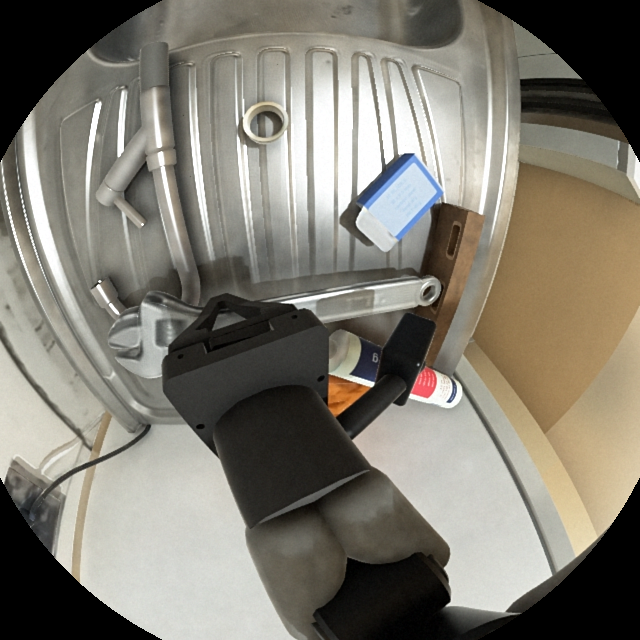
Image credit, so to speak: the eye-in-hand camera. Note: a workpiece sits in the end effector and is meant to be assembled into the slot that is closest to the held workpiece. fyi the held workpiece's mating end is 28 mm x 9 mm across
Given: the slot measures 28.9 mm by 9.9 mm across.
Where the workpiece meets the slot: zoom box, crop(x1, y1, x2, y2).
crop(350, 220, 470, 340)
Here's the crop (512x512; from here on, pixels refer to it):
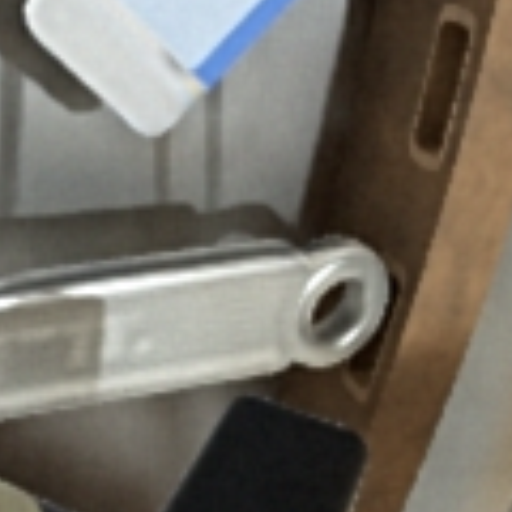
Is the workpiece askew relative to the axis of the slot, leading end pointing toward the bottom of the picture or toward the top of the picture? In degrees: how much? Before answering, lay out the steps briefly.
Leading end at (378, 294)
50 mm back along its center line: (189, 323)
If it were straight, that would be at (183, 294)
The difference has a component of 28.8 px toward the bottom of the picture
At about 4.98 px/mm, that's 28.8 / 4.98 = 5.8 mm
Its rear end leans asin(5.8 / 50) = 7° that way, so its leading end points toward the top of the picture
=> up, 7°
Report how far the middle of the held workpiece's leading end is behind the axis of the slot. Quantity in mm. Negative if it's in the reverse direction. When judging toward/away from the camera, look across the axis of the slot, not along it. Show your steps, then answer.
Leading end at (378, 294), slot at (372, 328)
Gap along the axis ≈ 1.9 mm
Pushed straight in, it lands at (384, 294)
Its miss has a component of 12.2 px toward the viewer
Scale that way ≈ 2.65 px/mm
Offset = 12.2 / 2.65 = 4.6 mm
=> -4.6
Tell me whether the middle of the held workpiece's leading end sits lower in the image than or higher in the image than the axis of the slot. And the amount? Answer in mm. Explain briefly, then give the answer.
Leading end at (378, 294), slot at (372, 328)
Gap along the axis ≈ 1.9 mm
Pushed straight in, it lands at (384, 294)
Its miss has a component of 34.1 px toward the top of the picture
Scale that way ≈ 4.46 px/mm
Offset = 34.1 / 4.46 = 7.6 mm
=> higher, 7.6 mm
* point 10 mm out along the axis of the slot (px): (338, 329)
